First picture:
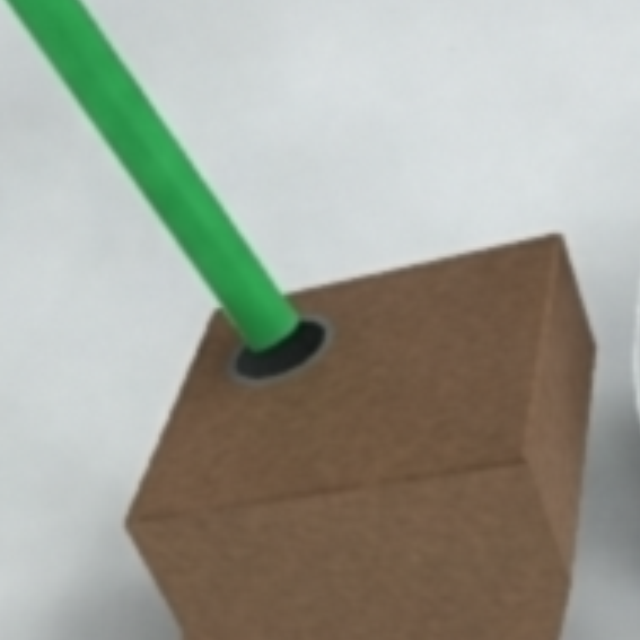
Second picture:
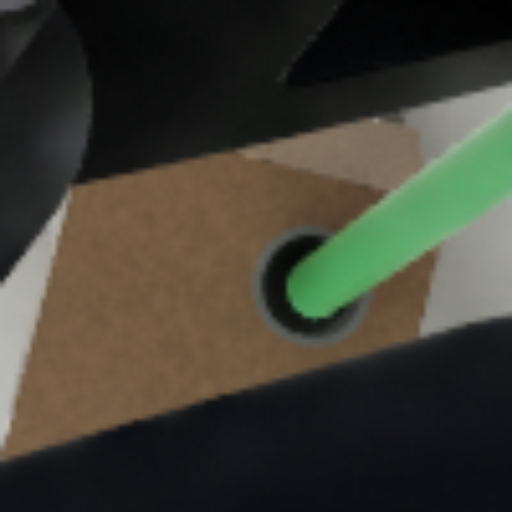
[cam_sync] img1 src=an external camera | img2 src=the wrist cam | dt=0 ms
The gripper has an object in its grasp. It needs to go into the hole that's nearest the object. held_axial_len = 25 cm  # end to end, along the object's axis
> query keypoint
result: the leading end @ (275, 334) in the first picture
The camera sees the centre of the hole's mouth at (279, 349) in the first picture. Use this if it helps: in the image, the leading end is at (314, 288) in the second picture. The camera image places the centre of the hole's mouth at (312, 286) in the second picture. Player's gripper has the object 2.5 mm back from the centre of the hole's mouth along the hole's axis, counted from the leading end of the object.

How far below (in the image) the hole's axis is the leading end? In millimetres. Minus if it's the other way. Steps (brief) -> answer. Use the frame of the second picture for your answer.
Leading end at (314, 288), hole at (312, 286)
Gap along the axis ≈ 2.5 mm
Pushed straight in, it lands at (312, 288)
Its miss has a component of 1.9 px down in the image
Scale that way ≈ 7.54 px/mm
Offset = 1.9 / 7.54 = 0.3 mm
Answer: +0.3
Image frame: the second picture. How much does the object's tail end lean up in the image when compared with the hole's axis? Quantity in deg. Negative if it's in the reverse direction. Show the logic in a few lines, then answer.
Leading end at (314, 288)
50 mm back along its center line: (432, 213)
If it were straight, that would be at (359, 306)
The difference has a component of 92.5 px up in the image
At about 8.88 px/mm, that's 92.5 / 8.88 = 10.4 mm
Its tail end leans asin(10.4 / 50) = 12° that way, so its leading end points down in the image
Answer: +12
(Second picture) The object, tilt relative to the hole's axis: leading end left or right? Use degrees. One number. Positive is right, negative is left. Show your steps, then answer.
Leading end at (314, 288)
50 mm back along its center line: (432, 213)
If it were straight, that would be at (359, 306)
The difference has a component of 75.3 px right
At about 8.8 px/mm, that's 75.3 / 8.8 = 8.6 mm
Its tail end leans asin(8.6 / 50) = 10° that way, so its leading end points left
Answer: -10
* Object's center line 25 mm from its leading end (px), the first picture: (174, 187)
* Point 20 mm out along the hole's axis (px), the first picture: (227, 229)
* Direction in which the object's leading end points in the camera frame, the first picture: [0.57, 0.75, 0.32]
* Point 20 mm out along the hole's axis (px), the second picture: (328, 292)
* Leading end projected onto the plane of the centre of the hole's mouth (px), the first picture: (281, 348)
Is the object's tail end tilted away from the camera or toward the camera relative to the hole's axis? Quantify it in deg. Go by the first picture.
12° away
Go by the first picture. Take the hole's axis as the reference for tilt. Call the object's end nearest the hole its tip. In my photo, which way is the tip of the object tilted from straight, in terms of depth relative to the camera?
Toward the camera
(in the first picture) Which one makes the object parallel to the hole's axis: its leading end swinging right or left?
Left
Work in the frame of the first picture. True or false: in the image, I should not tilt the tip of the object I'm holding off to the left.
False
